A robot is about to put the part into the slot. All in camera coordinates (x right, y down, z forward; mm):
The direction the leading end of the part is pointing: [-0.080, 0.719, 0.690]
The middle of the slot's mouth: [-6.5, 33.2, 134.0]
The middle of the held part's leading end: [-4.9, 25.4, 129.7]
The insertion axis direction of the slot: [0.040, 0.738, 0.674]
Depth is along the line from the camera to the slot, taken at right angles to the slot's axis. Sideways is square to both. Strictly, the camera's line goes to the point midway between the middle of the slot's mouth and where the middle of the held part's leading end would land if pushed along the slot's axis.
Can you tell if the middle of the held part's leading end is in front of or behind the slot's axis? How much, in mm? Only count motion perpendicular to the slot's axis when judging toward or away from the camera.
Behind, 1.8 mm
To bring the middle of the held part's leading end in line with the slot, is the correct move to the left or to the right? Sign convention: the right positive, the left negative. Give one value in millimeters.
-2.2
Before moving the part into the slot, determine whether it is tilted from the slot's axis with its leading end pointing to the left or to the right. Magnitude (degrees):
Left, 7 degrees
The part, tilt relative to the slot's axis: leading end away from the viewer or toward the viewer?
Away
